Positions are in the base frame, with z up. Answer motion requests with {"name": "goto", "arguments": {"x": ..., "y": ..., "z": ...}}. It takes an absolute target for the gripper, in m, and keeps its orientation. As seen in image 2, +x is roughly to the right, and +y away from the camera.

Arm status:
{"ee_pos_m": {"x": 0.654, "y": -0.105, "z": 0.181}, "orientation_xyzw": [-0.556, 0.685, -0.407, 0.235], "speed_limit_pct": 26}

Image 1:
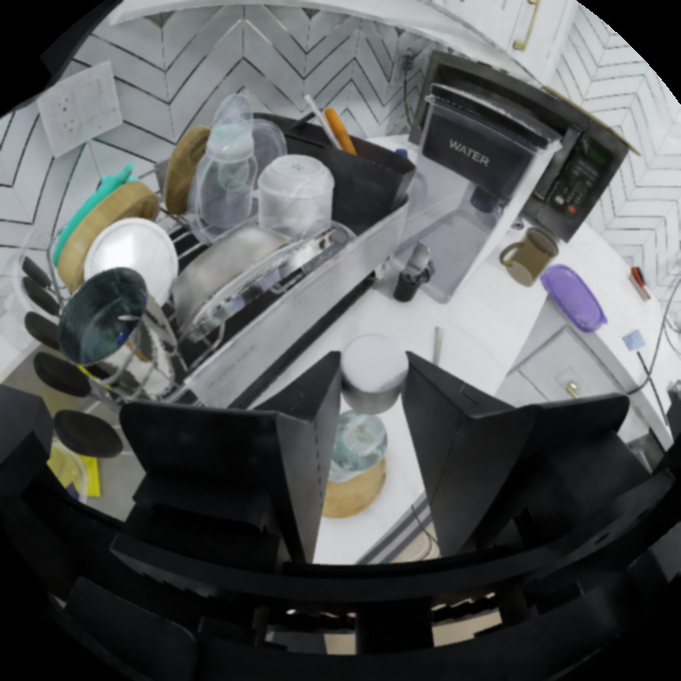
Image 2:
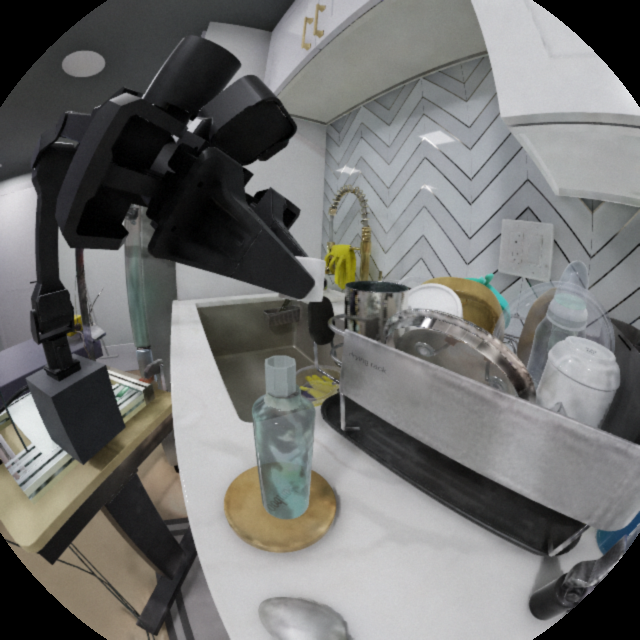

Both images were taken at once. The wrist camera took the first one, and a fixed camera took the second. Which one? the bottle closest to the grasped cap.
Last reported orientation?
[-0.556, 0.685, -0.407, 0.235]

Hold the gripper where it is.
{"name": "goto", "arguments": {"x": 0.654, "y": -0.105, "z": 0.181}}
